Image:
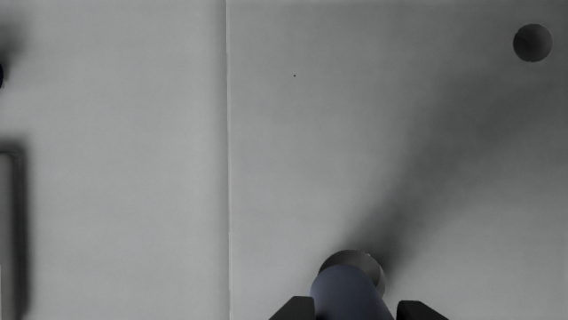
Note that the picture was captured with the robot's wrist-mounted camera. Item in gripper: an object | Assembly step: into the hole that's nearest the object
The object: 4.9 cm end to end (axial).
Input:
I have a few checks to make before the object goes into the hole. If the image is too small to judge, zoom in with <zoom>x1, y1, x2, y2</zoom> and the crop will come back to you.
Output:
<zoom>260, 160, 420, 320</zoom>
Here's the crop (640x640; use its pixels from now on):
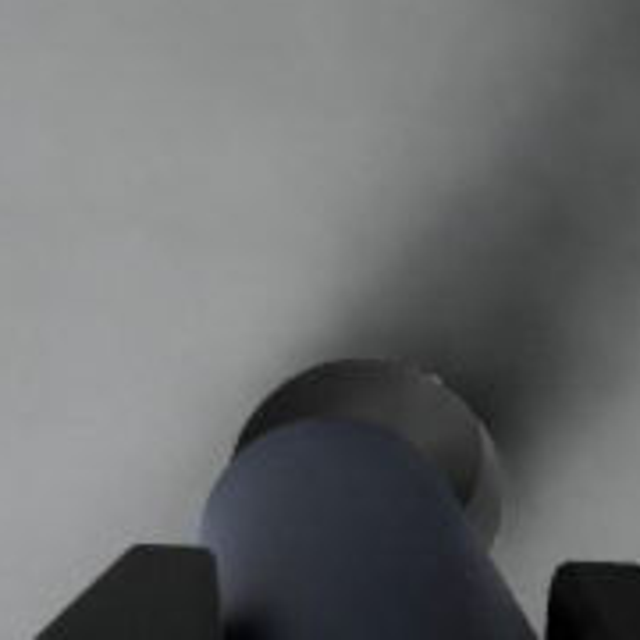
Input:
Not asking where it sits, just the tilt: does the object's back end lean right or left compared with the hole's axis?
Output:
Right
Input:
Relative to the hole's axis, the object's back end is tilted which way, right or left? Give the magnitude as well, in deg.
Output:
Right, 4 degrees
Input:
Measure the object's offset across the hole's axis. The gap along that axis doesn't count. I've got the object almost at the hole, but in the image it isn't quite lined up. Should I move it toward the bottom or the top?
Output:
top
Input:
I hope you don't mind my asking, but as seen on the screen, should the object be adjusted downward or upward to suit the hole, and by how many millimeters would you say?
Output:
Upward, 2.0 mm
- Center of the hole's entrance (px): (364, 494)
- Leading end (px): (331, 547)
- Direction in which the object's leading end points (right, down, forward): [0.02, 0.00, 1.00]
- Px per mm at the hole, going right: 16.2
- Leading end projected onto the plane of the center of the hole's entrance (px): (329, 525)
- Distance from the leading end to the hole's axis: 2.9 mm
